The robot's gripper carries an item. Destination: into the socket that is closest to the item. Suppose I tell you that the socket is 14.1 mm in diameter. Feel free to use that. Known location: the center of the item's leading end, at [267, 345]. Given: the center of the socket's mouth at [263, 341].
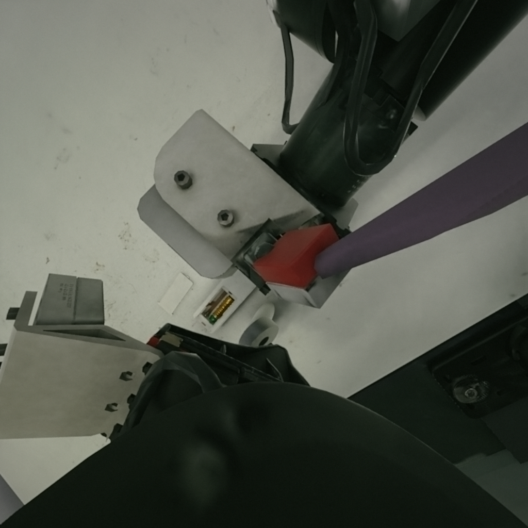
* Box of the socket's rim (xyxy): [258, 336, 268, 347]
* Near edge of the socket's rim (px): [262, 340]
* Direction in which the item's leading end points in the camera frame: [-0.66, -0.52, 0.54]
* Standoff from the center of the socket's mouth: 8.4 mm
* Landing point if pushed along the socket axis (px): [261, 339]

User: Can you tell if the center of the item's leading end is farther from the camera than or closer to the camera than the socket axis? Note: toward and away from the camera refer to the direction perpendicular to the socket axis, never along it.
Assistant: Closer

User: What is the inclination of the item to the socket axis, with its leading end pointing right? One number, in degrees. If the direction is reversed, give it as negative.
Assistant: -1
